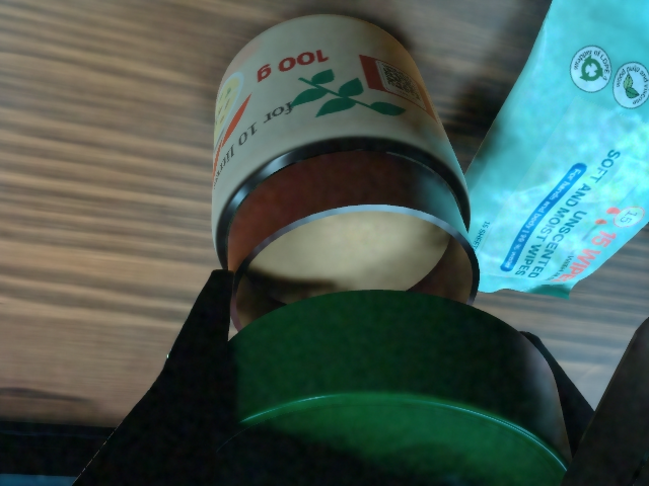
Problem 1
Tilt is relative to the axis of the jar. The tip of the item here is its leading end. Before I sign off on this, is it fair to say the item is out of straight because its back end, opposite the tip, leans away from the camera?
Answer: No
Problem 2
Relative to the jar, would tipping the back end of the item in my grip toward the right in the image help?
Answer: Yes
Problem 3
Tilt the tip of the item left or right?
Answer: Left
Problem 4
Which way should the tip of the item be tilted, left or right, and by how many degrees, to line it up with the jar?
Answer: Left, 9 degrees
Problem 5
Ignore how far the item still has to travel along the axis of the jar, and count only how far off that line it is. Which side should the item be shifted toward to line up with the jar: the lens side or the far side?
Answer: the far side
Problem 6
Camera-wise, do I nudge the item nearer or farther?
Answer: farther
